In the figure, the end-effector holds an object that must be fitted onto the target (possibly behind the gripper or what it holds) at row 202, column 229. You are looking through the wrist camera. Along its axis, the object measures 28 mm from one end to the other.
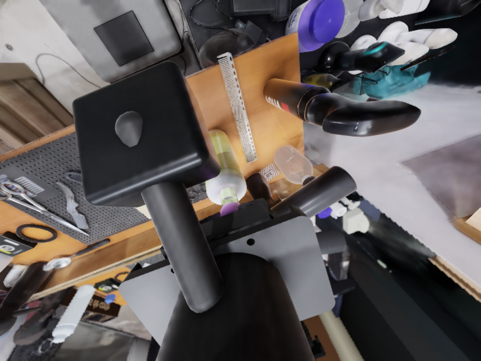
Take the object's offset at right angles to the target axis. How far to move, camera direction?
9 mm toward the camera.

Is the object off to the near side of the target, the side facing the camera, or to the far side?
far

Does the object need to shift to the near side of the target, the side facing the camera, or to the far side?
near

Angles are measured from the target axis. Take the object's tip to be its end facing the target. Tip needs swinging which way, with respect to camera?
Toward the camera.

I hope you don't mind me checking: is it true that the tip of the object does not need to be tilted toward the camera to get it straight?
No
